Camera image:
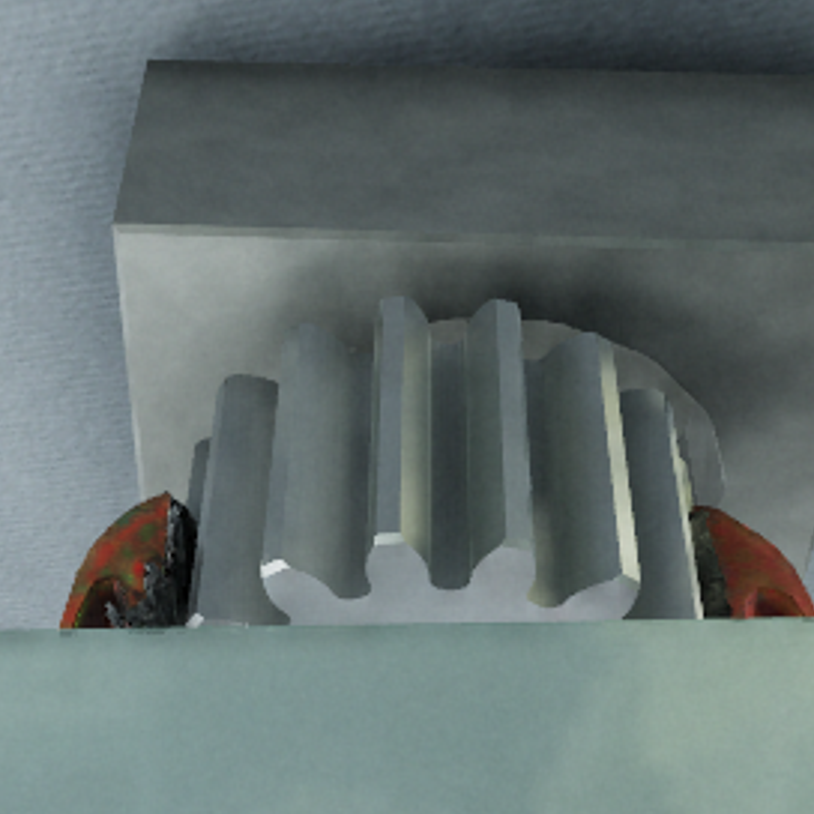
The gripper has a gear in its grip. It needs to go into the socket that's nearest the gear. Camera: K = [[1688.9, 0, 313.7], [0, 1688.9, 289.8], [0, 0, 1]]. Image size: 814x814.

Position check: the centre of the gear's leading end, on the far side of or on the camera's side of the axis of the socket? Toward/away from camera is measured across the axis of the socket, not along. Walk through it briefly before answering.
Leading end at (437, 471), socket at (484, 492)
Gap along the axis ≈ 8.3 mm
Pushed straight in, it lands at (436, 403)
Its miss has a component of 89.7 px towards the camera
Scale that way ≈ 7.45 px/mm
Offset = 89.7 / 7.45 = 12.0 mm
Answer: camera's side

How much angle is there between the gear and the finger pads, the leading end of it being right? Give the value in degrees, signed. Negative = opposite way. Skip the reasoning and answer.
1
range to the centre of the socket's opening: 16.3 cm
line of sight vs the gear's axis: 47 degrees
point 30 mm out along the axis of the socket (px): (496, 766)
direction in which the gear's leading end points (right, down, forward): [0.05, -0.66, 0.75]
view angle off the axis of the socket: 48 degrees
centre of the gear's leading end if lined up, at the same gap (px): (487, 560)
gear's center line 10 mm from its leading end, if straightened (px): (438, 560)
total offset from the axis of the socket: 12.8 mm
